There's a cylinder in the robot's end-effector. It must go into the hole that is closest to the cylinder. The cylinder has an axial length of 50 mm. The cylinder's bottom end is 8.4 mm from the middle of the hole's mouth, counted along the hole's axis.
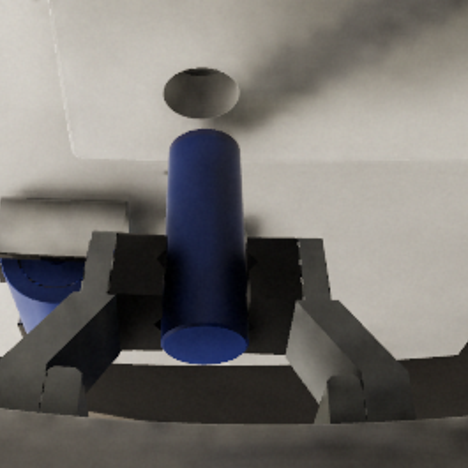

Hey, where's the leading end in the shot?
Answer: (204, 152)
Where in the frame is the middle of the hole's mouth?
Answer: (201, 94)
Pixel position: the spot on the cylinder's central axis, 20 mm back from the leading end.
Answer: (204, 221)
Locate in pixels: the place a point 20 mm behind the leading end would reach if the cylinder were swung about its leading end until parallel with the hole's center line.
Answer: (204, 226)
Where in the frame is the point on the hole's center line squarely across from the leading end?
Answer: (201, 122)
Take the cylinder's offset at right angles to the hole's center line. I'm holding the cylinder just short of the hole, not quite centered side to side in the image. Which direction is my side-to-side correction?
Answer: Leftward.
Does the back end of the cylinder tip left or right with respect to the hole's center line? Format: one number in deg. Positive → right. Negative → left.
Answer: -0.1
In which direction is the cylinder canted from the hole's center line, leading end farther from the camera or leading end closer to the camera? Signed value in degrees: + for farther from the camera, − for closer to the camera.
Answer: 4.9
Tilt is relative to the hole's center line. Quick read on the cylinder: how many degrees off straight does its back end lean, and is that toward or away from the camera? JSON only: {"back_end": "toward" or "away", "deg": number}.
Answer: {"back_end": "toward", "deg": 4.9}
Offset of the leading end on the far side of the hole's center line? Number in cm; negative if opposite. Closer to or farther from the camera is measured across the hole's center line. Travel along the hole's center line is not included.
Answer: 1.03
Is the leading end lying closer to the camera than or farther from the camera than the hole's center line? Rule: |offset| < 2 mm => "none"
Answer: farther
